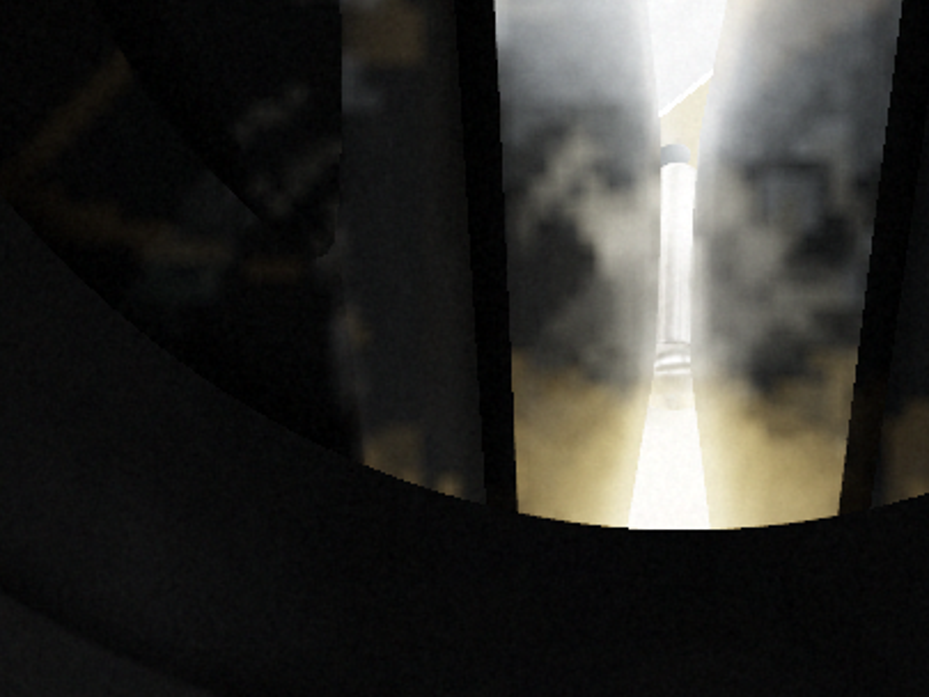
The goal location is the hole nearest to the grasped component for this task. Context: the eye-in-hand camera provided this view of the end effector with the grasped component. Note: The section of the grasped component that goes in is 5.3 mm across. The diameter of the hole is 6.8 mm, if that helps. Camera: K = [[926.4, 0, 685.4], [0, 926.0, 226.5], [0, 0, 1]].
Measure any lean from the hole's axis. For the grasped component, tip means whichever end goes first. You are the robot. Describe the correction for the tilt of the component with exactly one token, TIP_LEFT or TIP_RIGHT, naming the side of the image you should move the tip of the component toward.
TIP_LEFT

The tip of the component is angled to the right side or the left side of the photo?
It is angled to the right side.

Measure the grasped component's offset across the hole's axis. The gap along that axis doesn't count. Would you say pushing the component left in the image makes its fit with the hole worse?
No

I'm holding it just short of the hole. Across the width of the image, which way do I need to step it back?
To the left.

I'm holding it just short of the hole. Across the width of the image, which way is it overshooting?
To the right.
